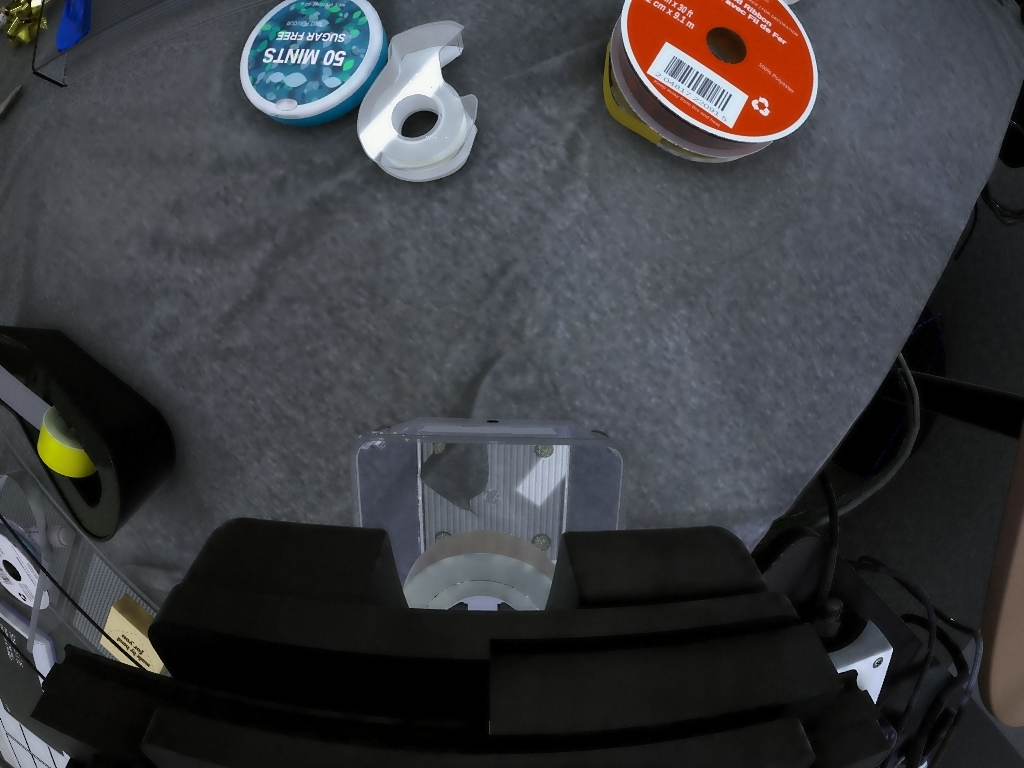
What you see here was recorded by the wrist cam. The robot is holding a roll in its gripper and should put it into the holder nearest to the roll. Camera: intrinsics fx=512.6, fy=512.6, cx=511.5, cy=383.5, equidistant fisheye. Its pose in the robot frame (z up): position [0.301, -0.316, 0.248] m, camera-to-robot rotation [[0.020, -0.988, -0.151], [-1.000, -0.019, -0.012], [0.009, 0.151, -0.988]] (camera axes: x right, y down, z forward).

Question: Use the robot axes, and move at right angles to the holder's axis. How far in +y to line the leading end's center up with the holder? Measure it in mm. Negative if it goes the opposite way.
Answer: 0

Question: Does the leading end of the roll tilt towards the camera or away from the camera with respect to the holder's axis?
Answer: away

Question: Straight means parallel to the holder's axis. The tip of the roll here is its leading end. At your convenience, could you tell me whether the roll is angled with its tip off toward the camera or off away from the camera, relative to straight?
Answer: Away

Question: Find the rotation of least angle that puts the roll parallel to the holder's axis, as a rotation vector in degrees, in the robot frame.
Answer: [0, -3, 0]

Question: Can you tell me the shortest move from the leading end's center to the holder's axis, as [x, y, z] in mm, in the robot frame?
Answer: [0.5, -0.2, 0.0]

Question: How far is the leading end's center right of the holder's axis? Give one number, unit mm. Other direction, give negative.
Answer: 0

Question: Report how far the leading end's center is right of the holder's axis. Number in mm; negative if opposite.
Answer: 0

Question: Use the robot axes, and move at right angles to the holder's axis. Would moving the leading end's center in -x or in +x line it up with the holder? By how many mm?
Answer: 0 mm

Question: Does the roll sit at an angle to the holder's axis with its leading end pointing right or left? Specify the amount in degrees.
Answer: 0°
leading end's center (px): (484, 602)
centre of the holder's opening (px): (487, 566)
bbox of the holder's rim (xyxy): [354, 439, 624, 661]
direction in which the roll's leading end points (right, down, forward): [-0.01, -0.10, 0.99]
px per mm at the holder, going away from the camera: 2.3
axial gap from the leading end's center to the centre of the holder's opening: 25 mm
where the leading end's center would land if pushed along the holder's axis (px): (487, 567)
